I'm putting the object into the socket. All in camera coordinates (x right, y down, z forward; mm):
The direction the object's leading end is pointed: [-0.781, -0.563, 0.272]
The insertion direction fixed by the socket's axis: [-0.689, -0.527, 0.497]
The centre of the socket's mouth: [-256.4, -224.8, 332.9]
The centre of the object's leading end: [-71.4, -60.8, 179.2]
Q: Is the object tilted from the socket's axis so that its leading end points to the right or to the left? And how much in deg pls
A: Left, 9°

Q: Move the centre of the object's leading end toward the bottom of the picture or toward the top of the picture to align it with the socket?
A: Up

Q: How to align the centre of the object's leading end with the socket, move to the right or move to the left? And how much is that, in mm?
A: Right, 20.9 mm

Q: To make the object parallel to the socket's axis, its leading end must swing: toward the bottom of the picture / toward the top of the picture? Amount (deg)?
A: Down, 11°
